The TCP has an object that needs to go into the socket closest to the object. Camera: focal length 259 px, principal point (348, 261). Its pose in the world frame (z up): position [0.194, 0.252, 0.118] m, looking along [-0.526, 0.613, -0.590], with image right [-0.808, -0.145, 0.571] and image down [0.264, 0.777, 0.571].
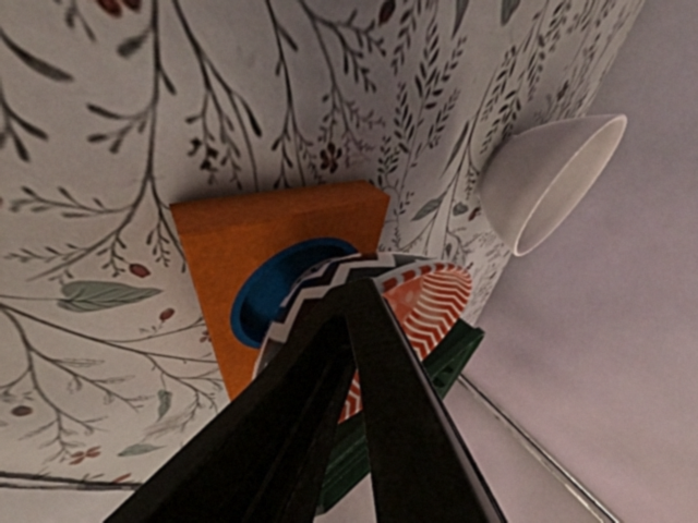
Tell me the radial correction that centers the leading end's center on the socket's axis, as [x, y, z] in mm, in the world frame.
[10.9, 5.3, 0.0]
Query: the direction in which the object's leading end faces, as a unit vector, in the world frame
[-0.05, -0.03, -1.00]
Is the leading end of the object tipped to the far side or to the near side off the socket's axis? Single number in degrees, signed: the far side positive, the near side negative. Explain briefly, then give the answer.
If it were straight, the object would be seen about 55° from end-on
It's seen about 55° from end-on
Its rear end leans 55 - 55 = 0°
So: 0
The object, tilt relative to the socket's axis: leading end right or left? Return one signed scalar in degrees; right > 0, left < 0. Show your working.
Leading end at (324, 289)
10 mm back along its center line: (333, 301)
If it were straight, that would be at (333, 301)
The difference has a component of 1.0 px left
At about 1.78 px/mm, that's 1.0 / 1.78 = 0.6 mm
Its rear end leans asin(0.6 / 10) = 3° that way, so its leading end points right
So: 3
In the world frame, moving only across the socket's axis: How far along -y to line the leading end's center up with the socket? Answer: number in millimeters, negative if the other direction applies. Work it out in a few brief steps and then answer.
Move right ≈ -12.1 mm, along [-0.88, -0.47, 0.00]
Move to the far side ≈ -0.5 mm, along [-0.47, 0.88, 0.00]
y: -12.1 × -0.47 + -0.5 × 0.88 = 5.2 mm
So: -5.2
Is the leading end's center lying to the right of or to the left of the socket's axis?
Right
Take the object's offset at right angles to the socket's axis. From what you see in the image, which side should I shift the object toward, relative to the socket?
The left
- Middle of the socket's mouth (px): (305, 298)
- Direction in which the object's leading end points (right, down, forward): [-0.53, -0.61, 0.59]
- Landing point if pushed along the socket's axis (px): (321, 286)
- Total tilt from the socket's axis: 3°
